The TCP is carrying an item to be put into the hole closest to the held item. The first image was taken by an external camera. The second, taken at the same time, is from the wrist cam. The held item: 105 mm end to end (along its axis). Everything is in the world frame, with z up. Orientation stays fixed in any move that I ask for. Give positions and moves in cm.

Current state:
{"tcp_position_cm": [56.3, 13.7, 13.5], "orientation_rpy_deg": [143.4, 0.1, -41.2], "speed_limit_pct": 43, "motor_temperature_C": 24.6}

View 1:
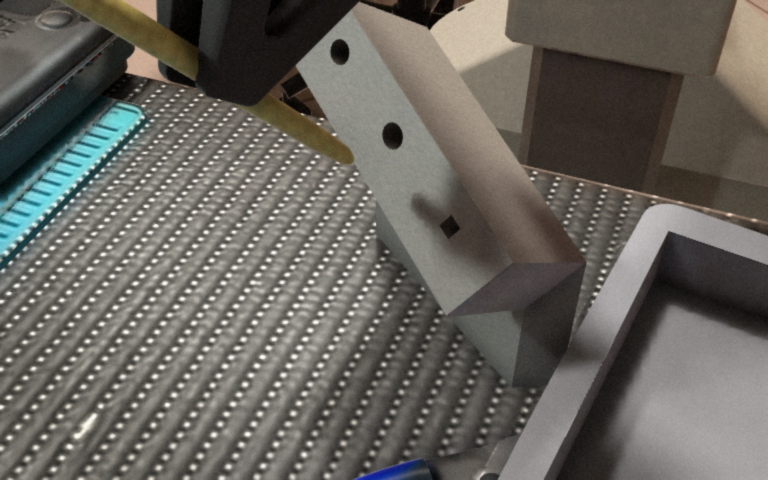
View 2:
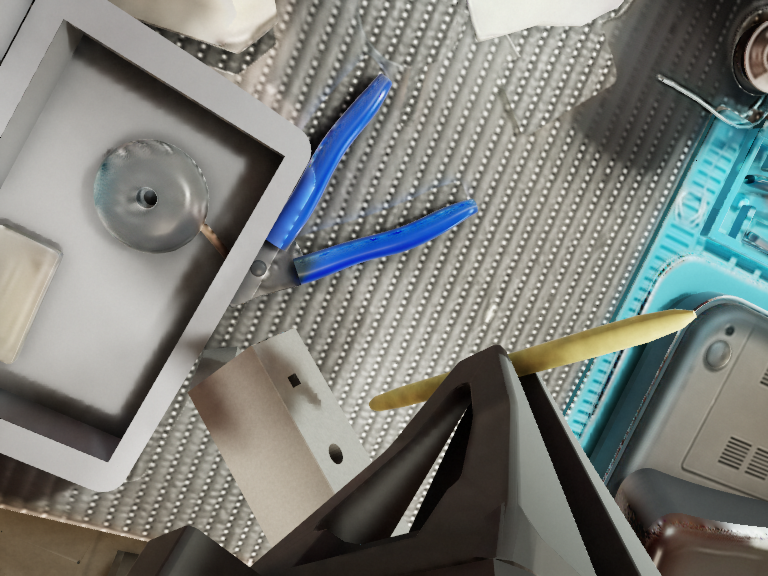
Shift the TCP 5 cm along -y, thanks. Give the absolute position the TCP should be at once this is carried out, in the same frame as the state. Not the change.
[56.3, 8.7, 13.5]
